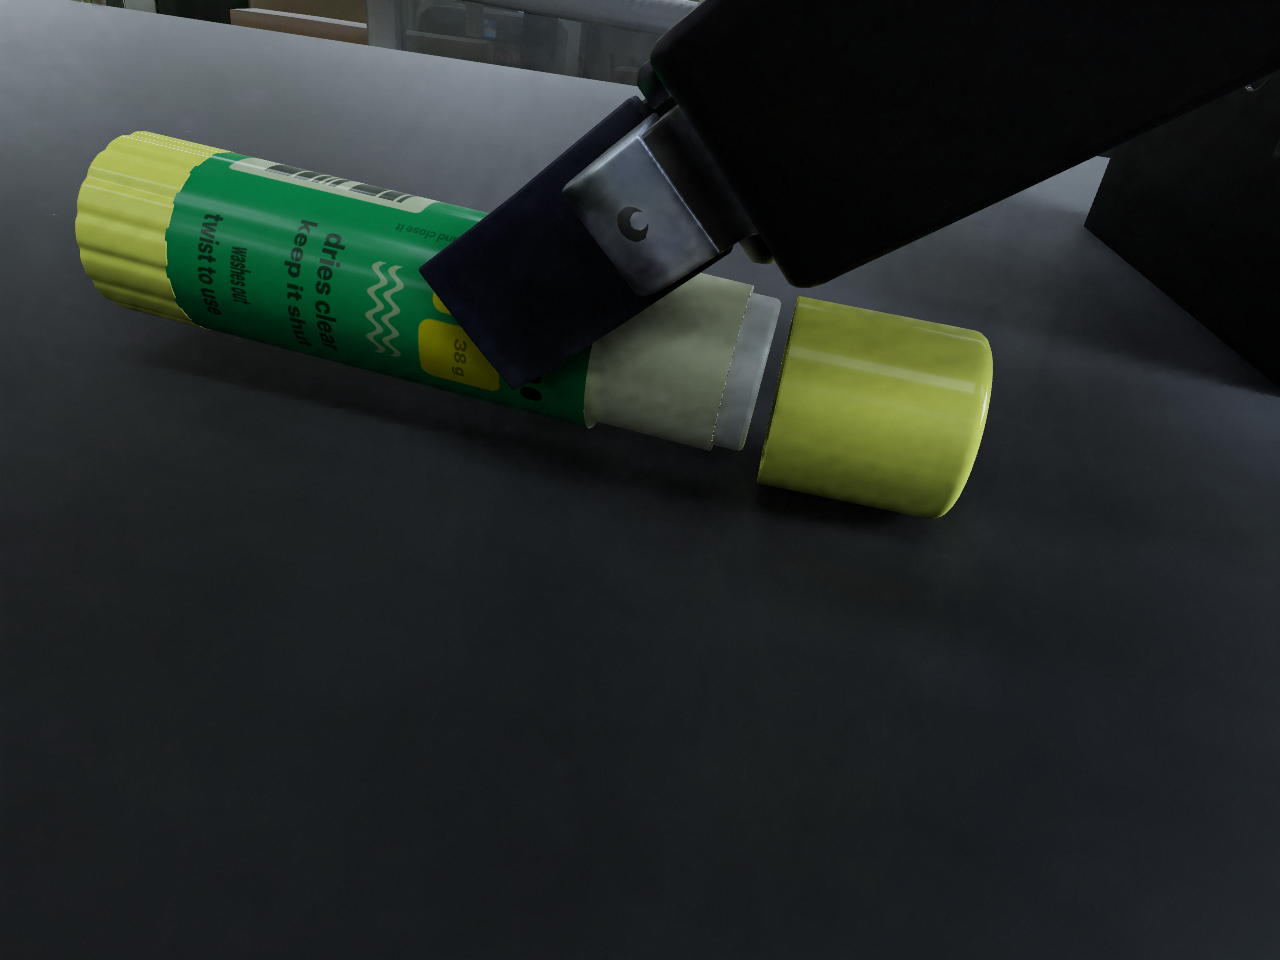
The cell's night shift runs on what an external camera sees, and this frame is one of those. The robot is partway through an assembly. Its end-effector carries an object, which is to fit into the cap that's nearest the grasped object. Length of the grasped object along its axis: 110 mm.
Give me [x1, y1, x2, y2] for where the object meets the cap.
[190, 20, 850, 680]
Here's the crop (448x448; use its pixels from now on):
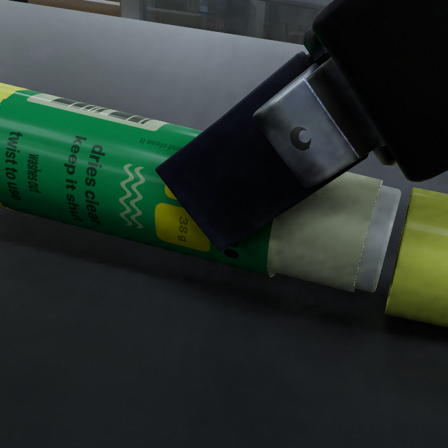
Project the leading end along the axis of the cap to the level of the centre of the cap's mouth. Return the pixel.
(400, 244)
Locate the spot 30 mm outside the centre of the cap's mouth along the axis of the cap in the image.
(277, 227)
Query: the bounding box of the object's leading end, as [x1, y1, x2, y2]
[374, 190, 402, 293]
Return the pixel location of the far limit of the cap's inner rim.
(397, 251)
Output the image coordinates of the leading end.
(388, 242)
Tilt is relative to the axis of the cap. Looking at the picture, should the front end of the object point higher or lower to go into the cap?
higher
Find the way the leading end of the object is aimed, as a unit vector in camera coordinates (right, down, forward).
[0.96, 0.26, -0.10]
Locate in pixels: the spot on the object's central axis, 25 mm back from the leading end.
(286, 216)
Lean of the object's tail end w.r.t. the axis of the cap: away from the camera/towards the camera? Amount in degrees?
0°
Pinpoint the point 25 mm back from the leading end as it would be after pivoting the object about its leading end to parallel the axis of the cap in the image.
(285, 221)
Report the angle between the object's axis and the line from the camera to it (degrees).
90°
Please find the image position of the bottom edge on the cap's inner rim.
(386, 308)
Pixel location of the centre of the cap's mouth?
(398, 251)
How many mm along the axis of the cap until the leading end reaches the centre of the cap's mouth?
2.8 mm
